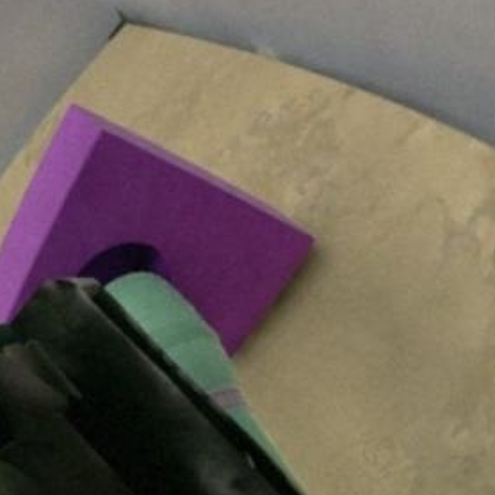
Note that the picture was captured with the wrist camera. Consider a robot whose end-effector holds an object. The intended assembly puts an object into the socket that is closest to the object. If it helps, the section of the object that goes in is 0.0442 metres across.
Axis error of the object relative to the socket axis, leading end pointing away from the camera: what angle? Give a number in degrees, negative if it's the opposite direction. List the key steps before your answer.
If it were straight, the object would be seen about 45° from end-on
It's seen about 53° from end-on
Its rear end leans 53 - 45 = 8° further from the camera, so its leading end points nearer to the camera
Answer: -8

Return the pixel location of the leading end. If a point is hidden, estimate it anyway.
(125, 299)

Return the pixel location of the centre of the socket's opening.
(122, 290)

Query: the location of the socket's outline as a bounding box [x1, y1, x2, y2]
[69, 242, 171, 332]

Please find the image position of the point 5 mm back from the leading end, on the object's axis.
(130, 308)

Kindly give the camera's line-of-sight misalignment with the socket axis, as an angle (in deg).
43°

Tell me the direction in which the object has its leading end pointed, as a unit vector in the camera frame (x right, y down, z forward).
[-0.49, -0.65, 0.59]

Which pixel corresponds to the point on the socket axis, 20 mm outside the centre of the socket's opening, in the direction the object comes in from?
(140, 318)

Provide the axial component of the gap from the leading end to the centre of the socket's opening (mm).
6.2 mm

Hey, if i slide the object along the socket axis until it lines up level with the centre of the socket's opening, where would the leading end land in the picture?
(120, 291)

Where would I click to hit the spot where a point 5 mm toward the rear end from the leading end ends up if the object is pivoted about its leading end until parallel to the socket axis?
(130, 306)
